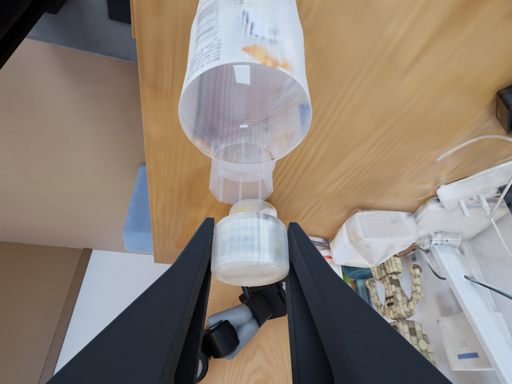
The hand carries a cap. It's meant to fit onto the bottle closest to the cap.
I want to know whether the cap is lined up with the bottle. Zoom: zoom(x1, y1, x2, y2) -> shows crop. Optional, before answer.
zoom(130, 120, 310, 300)
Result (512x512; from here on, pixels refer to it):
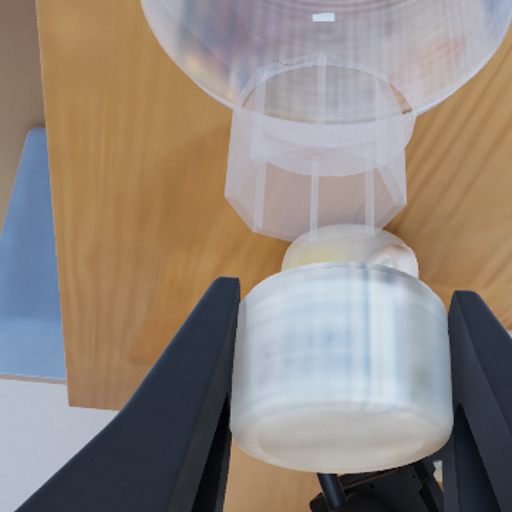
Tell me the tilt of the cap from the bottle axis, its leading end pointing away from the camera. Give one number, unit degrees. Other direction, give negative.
1
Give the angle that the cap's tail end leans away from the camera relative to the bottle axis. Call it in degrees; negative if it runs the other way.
-1
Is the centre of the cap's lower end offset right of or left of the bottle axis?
right
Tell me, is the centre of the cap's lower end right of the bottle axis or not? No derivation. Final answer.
yes
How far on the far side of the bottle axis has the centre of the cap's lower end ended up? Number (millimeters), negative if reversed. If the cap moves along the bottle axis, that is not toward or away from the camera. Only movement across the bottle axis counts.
14
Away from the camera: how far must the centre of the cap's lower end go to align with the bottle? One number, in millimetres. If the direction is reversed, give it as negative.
-14
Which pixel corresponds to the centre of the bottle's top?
(316, 200)
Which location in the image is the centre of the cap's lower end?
(341, 307)
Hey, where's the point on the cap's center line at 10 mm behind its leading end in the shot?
(341, 374)
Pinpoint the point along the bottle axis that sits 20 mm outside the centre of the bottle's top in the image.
(312, 338)
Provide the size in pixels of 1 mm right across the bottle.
7.5
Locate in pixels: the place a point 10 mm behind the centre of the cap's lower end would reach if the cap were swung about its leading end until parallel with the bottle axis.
(340, 374)
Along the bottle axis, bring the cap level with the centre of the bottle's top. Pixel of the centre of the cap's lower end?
(341, 253)
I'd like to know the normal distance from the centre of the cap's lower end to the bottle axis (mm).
14
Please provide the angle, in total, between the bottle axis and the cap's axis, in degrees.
1
